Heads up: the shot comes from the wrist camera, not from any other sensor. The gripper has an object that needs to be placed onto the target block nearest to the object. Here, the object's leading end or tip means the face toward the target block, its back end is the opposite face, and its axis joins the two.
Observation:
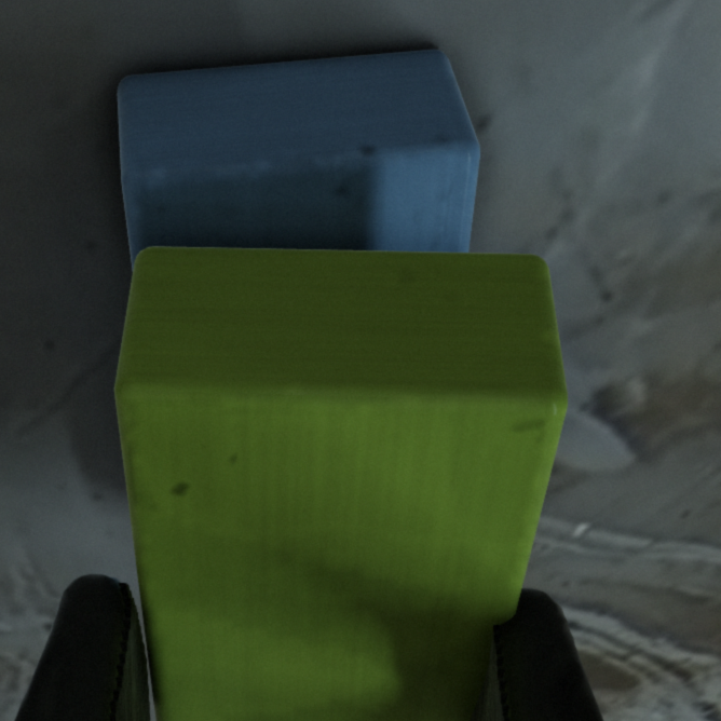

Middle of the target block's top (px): [303, 424]
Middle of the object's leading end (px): [326, 501]
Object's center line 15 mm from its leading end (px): [324, 646]
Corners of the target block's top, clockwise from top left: [117, 175], [489, 144], [432, 597], [173, 620]
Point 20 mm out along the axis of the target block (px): [331, 593]
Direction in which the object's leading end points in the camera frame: [0.06, -0.76, 0.64]
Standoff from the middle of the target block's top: 12 mm
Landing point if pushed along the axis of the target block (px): [309, 404]
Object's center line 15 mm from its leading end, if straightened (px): [351, 643]

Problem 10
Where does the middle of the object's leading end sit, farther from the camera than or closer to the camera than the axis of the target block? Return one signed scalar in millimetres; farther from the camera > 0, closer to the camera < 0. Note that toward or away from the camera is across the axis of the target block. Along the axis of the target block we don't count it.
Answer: -3

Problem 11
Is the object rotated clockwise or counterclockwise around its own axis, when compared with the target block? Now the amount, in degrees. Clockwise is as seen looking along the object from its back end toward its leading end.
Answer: Clockwise, 1 degree

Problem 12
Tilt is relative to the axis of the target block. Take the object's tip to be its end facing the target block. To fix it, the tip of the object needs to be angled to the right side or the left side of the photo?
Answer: It needs to be angled to the left side.

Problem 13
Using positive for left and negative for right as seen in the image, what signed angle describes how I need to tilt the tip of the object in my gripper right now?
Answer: 8°

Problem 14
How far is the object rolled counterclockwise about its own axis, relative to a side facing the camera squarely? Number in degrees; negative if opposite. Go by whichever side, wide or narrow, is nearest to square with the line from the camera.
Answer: -1
